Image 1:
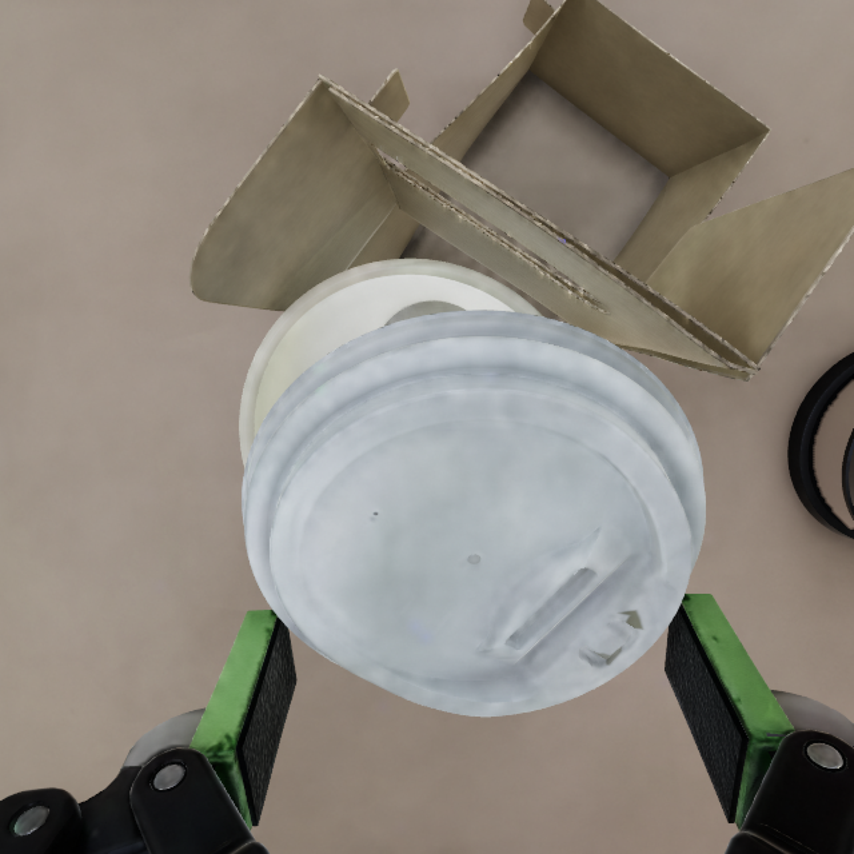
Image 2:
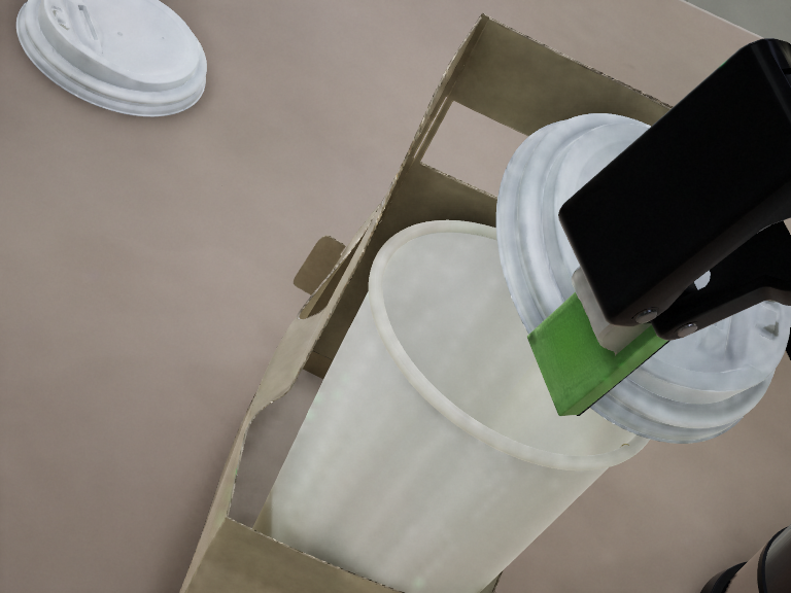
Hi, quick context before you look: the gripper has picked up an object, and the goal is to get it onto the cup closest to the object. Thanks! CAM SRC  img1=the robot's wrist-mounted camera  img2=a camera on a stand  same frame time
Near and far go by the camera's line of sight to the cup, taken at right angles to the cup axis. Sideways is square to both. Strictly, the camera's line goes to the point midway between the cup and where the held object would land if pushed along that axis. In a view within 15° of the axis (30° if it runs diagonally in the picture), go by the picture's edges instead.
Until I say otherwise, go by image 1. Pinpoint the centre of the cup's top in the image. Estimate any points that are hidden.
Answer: (414, 440)
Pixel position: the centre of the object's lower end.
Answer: (470, 523)
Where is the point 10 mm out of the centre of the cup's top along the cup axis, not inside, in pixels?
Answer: (411, 450)
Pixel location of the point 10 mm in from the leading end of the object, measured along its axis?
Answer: (473, 557)
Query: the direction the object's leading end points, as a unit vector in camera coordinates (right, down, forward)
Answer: [0.00, -0.52, 0.85]
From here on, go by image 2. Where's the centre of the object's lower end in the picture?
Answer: (636, 276)
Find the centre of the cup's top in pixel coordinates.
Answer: (521, 332)
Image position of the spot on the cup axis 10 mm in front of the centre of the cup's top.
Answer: (539, 308)
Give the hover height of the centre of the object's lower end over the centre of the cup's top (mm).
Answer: 33.1
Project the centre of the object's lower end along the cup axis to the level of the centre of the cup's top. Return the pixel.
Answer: (573, 358)
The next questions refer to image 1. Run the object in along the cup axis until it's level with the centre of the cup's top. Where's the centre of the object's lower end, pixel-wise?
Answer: (467, 476)
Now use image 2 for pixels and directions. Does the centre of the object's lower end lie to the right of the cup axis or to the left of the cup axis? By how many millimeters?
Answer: 15.6 mm right
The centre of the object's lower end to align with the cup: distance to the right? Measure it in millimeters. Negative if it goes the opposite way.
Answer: -15.6
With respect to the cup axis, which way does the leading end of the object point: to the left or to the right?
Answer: Left
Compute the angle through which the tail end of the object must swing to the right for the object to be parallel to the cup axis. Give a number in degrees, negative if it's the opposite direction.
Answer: -16
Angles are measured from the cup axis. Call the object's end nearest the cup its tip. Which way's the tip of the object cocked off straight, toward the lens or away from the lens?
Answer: Away
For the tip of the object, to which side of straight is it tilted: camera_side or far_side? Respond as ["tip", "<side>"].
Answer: ["tip", "far_side"]
